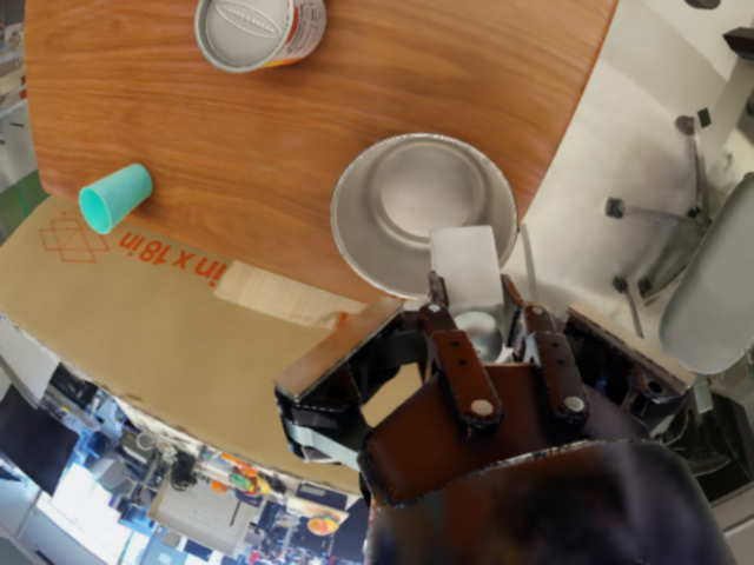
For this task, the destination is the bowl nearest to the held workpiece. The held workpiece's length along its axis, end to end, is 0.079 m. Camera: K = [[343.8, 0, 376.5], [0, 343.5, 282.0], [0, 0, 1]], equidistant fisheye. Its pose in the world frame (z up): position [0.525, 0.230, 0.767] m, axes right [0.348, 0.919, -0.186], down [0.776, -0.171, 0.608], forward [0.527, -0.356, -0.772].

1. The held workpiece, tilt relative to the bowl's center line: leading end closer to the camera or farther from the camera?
closer
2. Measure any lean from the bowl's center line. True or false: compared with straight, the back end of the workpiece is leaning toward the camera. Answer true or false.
false
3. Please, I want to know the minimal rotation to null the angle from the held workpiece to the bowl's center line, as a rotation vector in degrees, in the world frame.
[4, -7, 0]
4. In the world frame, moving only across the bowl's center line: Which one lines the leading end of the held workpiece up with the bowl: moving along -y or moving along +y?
-y
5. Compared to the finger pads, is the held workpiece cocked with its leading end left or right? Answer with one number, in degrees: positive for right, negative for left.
0
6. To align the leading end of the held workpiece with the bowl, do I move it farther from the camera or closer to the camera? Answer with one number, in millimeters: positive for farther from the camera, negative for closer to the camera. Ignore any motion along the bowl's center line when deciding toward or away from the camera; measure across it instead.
-5
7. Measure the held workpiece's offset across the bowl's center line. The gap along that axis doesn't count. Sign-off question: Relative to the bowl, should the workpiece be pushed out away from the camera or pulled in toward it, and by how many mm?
In toward the camera, 5 mm
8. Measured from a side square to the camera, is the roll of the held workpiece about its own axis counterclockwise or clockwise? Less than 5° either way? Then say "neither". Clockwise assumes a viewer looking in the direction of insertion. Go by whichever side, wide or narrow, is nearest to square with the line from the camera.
clockwise
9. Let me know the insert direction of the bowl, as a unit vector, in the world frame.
[0.00, 0.00, -1.00]
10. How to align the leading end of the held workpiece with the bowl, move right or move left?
left
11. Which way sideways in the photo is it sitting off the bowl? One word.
right
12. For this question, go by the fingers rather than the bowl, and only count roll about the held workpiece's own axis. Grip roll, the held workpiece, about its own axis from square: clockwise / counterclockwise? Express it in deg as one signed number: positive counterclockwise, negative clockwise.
+8
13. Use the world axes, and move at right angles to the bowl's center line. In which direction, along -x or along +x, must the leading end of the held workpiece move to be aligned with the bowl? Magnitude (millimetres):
12 mm -x
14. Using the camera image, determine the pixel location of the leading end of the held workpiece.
(460, 250)
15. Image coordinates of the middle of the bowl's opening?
(422, 228)
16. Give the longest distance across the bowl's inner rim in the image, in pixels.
182
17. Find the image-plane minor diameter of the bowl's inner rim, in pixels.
160
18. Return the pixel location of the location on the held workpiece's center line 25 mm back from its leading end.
(465, 280)
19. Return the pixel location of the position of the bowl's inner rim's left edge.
(333, 223)
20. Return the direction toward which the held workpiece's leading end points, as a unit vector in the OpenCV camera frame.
[0.08, -0.69, 0.72]
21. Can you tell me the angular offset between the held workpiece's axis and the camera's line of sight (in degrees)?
39
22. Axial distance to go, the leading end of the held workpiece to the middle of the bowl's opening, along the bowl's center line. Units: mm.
15 mm
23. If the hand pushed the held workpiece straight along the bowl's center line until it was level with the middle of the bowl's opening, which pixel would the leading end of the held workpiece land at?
(460, 238)
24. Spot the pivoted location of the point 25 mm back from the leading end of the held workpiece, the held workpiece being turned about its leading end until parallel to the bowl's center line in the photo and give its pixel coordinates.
(461, 276)
